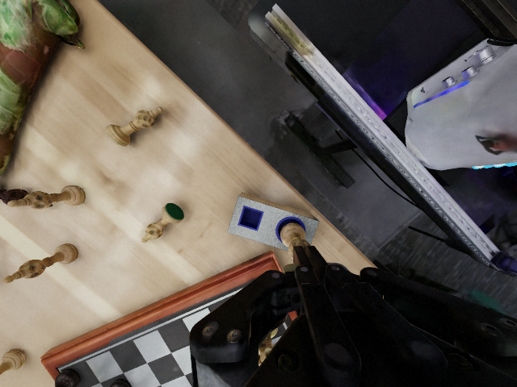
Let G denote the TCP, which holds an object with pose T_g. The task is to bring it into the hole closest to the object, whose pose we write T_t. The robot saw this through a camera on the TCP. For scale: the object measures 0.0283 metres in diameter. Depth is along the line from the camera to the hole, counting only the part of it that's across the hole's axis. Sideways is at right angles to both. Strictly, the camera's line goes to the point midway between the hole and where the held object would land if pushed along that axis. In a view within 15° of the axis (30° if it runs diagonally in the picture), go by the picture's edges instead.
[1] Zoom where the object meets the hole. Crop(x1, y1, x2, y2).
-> crop(260, 190, 360, 290)
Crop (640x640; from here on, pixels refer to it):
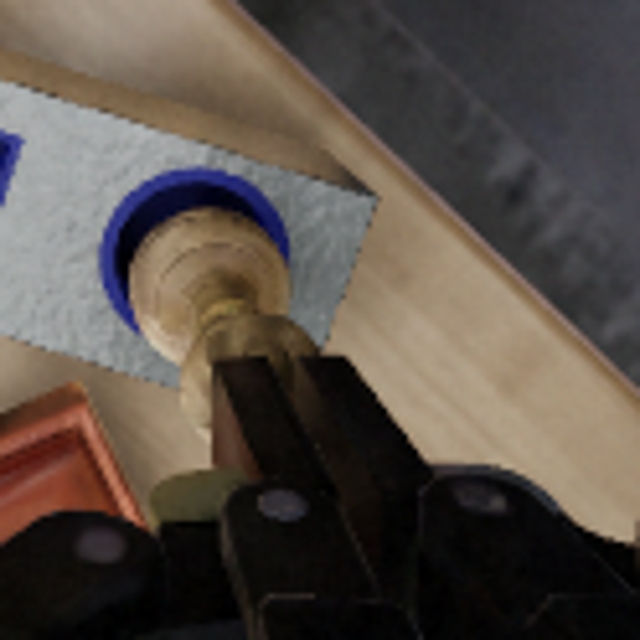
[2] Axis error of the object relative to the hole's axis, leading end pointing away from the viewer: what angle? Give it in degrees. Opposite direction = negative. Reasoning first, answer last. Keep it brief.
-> If it were straight, the object would be seen about 21° from end-on
It's seen about 22° from end-on
Its rear end leans 22 - 21 = 1° away from the viewer, so its leading end points toward the viewer
Answer: -1
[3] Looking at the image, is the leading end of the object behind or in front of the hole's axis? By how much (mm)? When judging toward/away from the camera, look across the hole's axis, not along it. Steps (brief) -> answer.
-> Leading end at (205, 281), hole at (194, 260)
Gap along the axis ≈ 1.5 mm
Pushed straight in, it lands at (204, 278)
Its miss has a component of 21.0 px away from the viewer
Scale that way ≈ 5.29 px/mm
Offset = 21.0 / 5.29 = 4.0 mm
Answer: 4.0 mm behind
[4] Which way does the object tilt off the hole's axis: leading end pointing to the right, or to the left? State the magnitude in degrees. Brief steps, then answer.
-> Leading end at (205, 281)
30 mm back along its center line: (238, 349)
If it were straight, that would be at (236, 346)
The difference has a component of 0.6 px to the right
At about 6.4 px/mm, that's 0.6 / 6.4 = 0.1 mm
Its rear end leans asin(0.1 / 30) = 0° that way
Answer: 0°
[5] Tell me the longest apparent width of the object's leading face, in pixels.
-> 156
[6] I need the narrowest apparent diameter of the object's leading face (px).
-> 148
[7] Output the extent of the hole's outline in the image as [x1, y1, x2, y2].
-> [114, 182, 274, 336]
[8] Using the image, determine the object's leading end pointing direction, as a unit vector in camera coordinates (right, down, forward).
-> [0.01, -0.14, 0.99]
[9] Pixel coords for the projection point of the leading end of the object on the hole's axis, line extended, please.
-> (195, 262)
